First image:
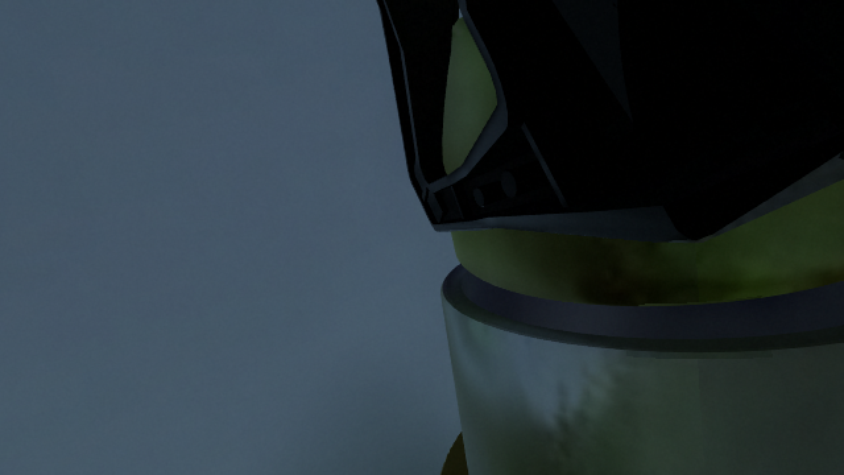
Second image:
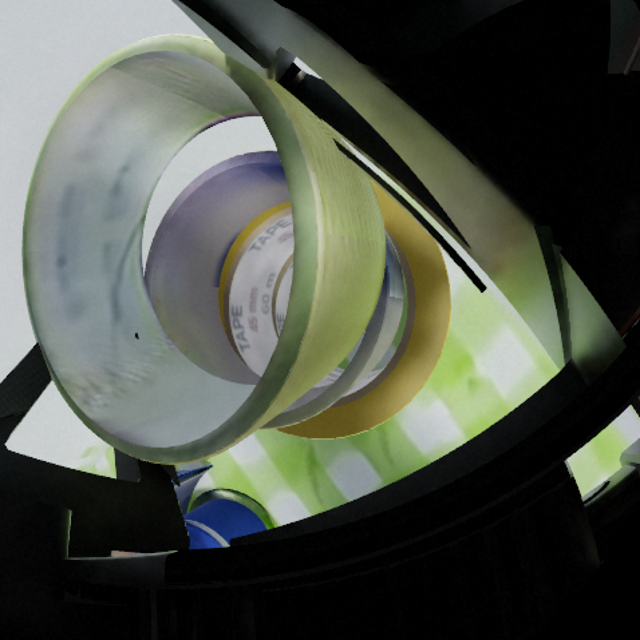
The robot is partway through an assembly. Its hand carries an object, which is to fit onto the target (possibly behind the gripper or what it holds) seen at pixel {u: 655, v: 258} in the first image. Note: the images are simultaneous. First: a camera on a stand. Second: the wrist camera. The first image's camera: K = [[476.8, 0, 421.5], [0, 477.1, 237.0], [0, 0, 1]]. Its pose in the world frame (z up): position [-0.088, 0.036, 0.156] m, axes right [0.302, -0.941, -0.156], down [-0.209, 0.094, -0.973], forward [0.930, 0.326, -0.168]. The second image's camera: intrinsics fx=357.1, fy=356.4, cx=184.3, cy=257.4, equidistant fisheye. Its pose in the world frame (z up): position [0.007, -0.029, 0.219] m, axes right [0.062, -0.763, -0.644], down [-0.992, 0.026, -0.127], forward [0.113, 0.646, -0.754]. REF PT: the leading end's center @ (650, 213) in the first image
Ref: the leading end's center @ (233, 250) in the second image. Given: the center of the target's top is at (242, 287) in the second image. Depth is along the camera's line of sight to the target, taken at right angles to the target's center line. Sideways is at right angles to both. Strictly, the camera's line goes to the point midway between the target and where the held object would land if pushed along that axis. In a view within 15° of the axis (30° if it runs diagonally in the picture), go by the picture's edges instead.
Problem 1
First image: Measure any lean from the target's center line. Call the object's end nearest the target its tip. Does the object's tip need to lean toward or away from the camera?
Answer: It needs to lean toward the camera.

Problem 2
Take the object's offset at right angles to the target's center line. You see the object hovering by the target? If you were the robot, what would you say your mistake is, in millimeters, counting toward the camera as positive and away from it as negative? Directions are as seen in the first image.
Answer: -9.9 mm

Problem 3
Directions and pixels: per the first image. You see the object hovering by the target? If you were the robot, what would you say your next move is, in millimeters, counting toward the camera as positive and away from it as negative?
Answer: +9.9 mm

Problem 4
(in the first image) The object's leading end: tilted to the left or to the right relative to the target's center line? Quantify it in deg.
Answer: 1° right
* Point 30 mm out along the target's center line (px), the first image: (643, 100)
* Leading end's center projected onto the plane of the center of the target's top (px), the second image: (246, 253)
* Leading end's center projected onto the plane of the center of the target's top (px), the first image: (653, 246)

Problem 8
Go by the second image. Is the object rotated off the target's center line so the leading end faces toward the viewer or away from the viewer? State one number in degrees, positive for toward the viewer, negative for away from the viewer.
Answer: +1

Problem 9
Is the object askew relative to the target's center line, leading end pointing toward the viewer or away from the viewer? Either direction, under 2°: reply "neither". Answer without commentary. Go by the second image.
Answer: neither
